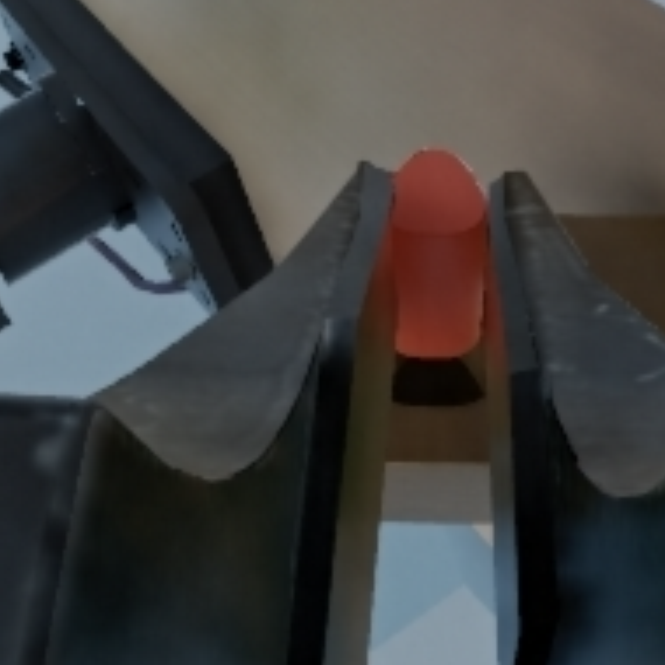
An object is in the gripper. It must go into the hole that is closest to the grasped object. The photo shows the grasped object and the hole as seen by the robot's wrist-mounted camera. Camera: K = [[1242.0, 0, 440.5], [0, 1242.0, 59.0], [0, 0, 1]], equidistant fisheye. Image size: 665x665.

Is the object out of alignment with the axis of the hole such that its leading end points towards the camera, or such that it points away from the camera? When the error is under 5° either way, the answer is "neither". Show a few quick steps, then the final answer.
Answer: If it were straight, the object would be seen about 26° from end-on
It's seen about 26° from end-on
Its rear end leans 26 - 26 = 0°
=> neither
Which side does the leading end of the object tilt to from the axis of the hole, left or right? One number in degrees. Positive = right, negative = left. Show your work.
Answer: Leading end at (432, 320)
30 mm back along its center line: (433, 204)
If it were straight, that would be at (431, 202)
The difference has a component of 2.1 px right
At about 8.82 px/mm, that's 2.1 / 8.82 = 0.2 mm
Its rear end leans asin(0.2 / 30) = 0° that way
=> 0
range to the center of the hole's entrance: 17.2 cm
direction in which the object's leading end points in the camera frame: [-0.01, 0.62, 0.79]
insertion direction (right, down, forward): [0.00, 0.62, 0.78]
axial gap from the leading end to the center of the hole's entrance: 6.1 mm
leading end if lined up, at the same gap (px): (432, 334)
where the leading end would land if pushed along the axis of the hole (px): (432, 340)
